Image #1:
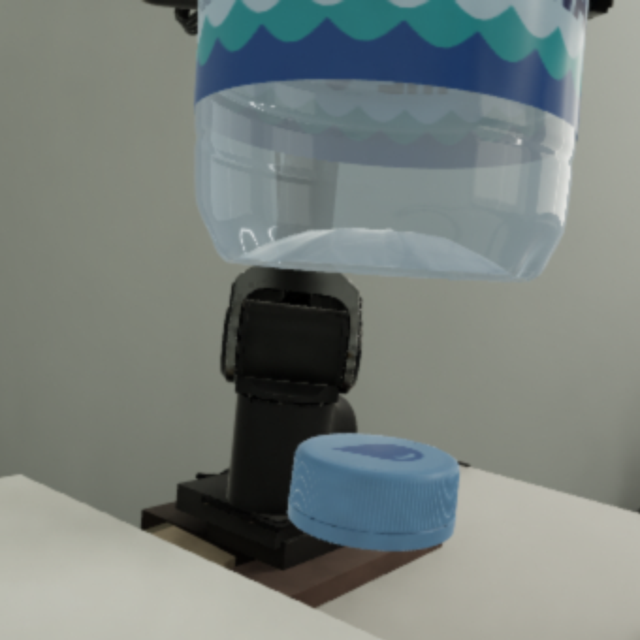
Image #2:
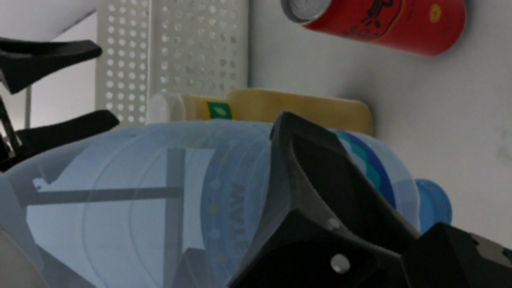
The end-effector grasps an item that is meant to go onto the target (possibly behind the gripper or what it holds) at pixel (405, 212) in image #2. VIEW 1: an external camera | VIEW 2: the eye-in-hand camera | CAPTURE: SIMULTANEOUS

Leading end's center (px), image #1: (378, 272)
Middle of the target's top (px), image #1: (379, 451)
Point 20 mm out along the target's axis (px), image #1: (391, 345)
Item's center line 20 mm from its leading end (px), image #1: (385, 157)
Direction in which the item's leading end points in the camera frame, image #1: [-0.07, 0.99, 0.11]
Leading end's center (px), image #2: (362, 208)
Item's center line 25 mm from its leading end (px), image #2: (322, 211)
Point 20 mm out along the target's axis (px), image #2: (378, 214)
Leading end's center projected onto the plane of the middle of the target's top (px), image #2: (409, 205)
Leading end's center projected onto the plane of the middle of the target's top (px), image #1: (358, 451)

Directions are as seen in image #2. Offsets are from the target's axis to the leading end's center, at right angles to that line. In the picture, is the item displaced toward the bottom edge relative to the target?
No

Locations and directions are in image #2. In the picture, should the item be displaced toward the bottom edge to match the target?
Yes

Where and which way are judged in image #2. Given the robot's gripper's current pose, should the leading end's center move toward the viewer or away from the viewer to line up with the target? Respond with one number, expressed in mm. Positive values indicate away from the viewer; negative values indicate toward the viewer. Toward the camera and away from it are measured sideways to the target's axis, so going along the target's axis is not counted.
2.8

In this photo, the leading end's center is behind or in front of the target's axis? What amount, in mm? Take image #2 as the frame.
2.8 mm in front

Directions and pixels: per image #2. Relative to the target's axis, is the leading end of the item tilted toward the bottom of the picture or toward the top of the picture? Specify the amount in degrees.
0°

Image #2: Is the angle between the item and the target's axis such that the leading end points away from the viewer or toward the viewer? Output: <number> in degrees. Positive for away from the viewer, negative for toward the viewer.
3

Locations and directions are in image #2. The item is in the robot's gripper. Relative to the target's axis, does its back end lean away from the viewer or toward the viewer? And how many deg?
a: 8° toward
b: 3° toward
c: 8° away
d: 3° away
b
